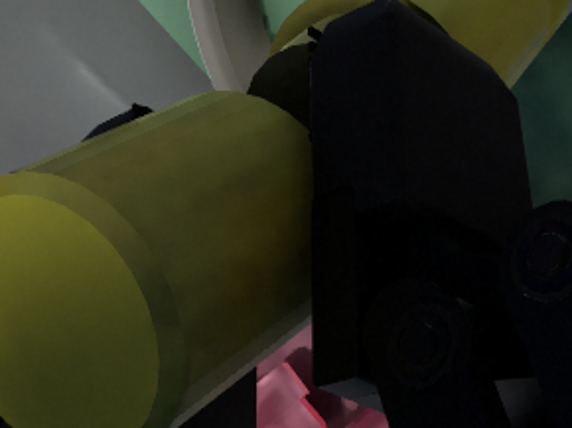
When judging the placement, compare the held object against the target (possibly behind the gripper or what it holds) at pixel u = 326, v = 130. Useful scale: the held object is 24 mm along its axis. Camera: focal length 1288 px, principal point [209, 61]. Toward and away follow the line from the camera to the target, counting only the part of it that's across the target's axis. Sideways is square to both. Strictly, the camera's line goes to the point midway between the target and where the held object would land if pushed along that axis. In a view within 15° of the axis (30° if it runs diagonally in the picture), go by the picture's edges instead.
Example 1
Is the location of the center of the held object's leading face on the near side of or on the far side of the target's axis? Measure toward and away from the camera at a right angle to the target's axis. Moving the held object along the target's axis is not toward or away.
Far side

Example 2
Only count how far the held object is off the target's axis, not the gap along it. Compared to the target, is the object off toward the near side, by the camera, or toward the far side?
Toward the far side, 3.3 mm.

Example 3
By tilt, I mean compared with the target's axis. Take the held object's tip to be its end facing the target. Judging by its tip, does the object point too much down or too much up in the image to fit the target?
down

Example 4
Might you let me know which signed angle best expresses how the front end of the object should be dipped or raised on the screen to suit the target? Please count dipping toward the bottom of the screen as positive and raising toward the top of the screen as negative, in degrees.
-8°
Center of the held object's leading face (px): [239, 214]
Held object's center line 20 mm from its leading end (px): [84, 305]
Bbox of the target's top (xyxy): [243, 42, 414, 213]
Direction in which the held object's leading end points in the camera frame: [0.55, -0.22, 0.81]
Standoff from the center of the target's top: 13.3 mm
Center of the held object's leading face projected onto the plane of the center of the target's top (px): [304, 152]
